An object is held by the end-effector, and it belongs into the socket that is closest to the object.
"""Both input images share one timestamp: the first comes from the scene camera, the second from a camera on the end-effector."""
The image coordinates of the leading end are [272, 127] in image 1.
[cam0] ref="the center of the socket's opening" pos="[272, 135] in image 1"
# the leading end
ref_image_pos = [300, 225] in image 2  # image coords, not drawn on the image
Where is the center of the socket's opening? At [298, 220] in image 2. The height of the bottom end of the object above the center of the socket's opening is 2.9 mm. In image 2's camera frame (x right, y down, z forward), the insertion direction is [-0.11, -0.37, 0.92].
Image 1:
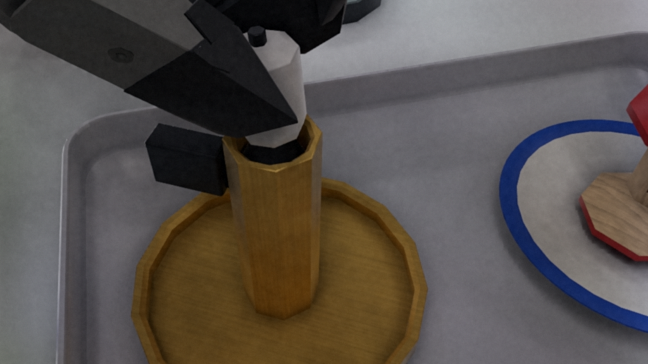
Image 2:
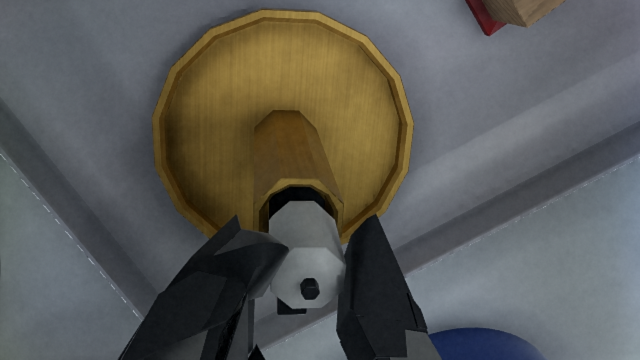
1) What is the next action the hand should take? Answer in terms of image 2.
Tilt the object's back end 5 deg to the near side, pivoting on its leading end. Then slide it straight in.
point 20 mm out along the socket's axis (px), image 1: [269, 68]
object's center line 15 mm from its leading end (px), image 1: [263, 77]
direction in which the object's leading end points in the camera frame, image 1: [0.06, 0.69, 0.72]
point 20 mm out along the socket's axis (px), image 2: [305, 260]
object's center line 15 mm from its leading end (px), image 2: [305, 260]
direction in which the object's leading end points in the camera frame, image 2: [-0.11, -0.45, 0.89]
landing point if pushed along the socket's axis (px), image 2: [299, 220]
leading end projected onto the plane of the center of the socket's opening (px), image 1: [272, 136]
